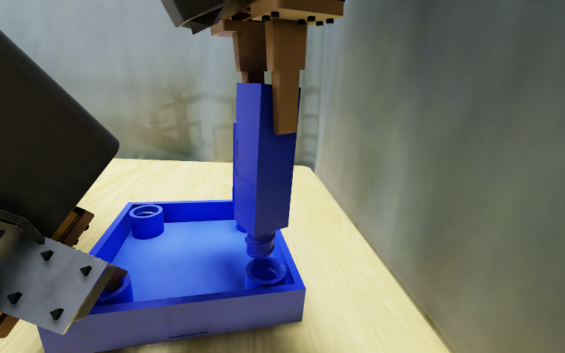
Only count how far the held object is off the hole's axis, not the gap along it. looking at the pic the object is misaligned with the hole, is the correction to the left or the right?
to the right
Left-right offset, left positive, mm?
6.2 mm
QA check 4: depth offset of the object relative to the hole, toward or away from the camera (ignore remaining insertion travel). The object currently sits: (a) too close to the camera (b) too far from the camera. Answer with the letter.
b
